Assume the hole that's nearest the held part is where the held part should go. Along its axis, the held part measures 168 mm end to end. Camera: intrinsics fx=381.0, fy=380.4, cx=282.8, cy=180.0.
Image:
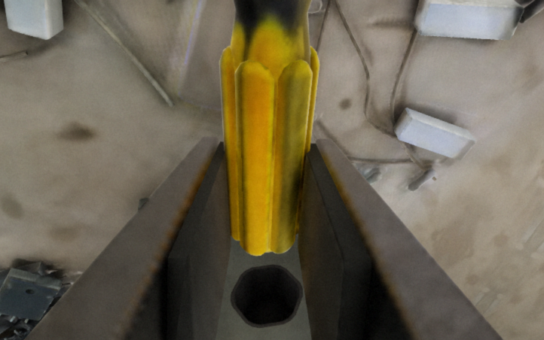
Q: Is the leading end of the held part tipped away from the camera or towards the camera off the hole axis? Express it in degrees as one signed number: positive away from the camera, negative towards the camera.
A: -2
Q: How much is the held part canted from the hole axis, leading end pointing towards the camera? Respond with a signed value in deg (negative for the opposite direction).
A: 2
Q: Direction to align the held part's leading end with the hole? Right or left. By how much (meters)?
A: left, 0.0004 m
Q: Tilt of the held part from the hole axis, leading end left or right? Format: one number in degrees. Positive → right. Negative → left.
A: -4
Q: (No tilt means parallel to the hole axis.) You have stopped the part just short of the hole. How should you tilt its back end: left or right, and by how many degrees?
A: Left, 4°
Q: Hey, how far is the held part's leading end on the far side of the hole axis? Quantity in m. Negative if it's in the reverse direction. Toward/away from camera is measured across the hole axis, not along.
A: 0.0003
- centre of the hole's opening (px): (266, 294)
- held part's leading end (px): (264, 235)
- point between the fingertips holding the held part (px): (266, 196)
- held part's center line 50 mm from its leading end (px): (270, 44)
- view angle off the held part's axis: 43°
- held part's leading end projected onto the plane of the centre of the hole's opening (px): (268, 293)
